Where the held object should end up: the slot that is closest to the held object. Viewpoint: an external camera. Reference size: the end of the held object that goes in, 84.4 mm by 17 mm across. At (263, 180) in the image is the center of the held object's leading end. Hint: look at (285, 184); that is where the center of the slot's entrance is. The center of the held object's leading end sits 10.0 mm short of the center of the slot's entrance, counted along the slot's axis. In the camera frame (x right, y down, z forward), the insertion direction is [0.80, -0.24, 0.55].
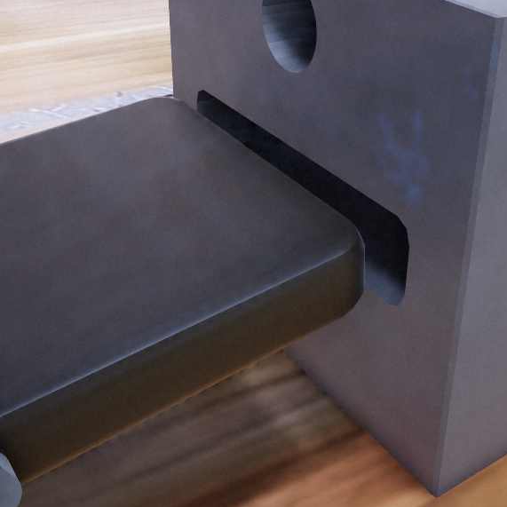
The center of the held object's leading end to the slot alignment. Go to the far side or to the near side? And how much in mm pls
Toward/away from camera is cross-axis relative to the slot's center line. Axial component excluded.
far side, 9 mm

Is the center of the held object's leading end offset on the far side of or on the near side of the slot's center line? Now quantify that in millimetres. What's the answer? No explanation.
near side, 9 mm

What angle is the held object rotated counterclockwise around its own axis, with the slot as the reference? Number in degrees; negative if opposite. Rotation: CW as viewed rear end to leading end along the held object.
-1
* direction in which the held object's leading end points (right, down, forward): [0.80, -0.33, 0.51]

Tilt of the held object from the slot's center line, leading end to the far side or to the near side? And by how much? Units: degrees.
near side, 3°
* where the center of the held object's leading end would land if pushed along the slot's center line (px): (300, 169)
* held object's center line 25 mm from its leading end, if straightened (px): (160, 209)

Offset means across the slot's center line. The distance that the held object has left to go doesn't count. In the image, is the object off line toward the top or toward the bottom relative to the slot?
Toward the top
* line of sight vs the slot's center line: 60°
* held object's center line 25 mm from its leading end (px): (162, 219)
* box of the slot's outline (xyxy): [195, 84, 411, 314]
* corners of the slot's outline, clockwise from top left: (195, 84), (411, 225), (402, 314), (198, 156)
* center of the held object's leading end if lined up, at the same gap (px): (249, 194)

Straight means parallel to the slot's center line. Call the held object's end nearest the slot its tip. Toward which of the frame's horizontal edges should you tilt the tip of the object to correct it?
Toward the bottom edge

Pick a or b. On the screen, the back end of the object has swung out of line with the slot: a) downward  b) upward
a
